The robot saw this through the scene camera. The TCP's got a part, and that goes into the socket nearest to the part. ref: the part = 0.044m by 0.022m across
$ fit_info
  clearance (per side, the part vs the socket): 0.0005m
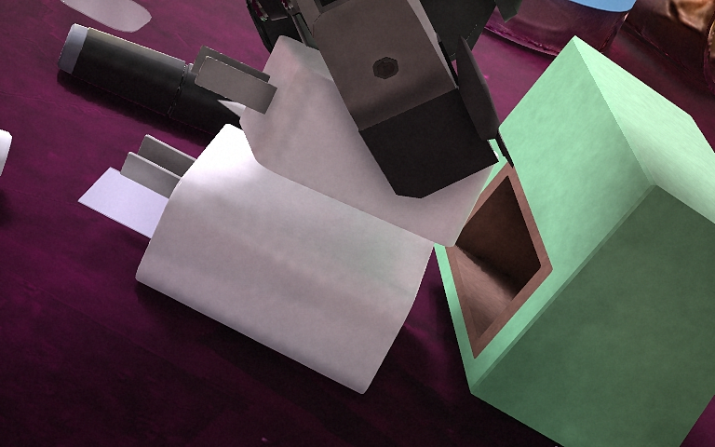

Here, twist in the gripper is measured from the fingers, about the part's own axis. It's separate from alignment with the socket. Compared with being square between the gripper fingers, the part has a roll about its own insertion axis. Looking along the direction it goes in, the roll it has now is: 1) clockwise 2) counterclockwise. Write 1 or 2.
2
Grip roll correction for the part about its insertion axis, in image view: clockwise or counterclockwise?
clockwise
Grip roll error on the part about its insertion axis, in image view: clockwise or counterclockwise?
counterclockwise
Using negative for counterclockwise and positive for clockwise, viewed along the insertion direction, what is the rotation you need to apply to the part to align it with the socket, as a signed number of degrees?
+13°
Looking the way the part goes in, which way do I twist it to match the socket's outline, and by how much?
Clockwise, 13°
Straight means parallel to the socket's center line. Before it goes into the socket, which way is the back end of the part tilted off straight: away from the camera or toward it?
The back end is tilted 4° away from the camera.
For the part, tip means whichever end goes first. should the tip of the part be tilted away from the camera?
yes
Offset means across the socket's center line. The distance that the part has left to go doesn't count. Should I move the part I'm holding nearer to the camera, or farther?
I should move it farther.
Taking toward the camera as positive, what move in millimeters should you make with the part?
-14.6 mm
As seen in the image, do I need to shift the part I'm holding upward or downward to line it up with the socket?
downward
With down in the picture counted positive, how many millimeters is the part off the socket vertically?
-9.9 mm
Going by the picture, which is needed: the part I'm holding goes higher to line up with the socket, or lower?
lower
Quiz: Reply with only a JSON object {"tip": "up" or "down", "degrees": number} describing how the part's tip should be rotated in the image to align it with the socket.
{"tip": "down", "degrees": 8}
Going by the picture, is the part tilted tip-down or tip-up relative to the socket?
tip-up
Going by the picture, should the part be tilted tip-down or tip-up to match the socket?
tip-down
